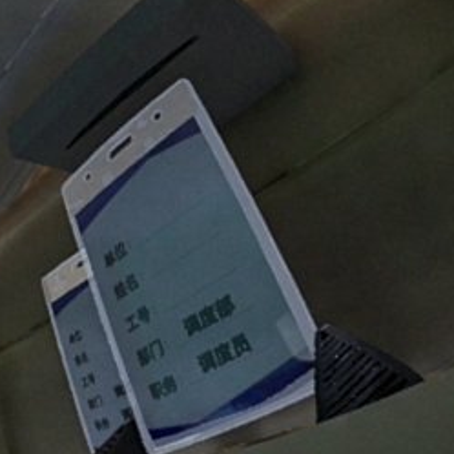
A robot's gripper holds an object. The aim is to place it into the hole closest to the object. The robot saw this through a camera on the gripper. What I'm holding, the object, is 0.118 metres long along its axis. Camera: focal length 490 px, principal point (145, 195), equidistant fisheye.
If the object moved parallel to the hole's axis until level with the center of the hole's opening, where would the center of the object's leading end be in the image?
(109, 115)
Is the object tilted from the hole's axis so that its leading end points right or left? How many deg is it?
2 degrees left
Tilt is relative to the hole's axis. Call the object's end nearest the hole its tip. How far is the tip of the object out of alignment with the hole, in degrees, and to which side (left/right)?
2 degrees, left
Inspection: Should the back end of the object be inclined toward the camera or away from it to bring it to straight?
The back end should be inclined 3° away from the camera.
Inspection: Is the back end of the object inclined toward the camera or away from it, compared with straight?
The back end is inclined 3° toward the camera.
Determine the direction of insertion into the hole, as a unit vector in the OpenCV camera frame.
[-0.31, -0.84, 0.44]
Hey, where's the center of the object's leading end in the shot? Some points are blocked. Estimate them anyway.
(116, 135)
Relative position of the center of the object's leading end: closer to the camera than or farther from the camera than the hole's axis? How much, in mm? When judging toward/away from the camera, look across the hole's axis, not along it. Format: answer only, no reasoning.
9.2 mm farther
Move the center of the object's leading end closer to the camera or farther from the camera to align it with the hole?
Closer
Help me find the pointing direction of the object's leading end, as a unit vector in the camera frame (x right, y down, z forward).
[-0.33, -0.81, 0.48]
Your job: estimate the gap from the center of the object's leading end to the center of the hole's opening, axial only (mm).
10.3
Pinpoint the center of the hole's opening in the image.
(124, 95)
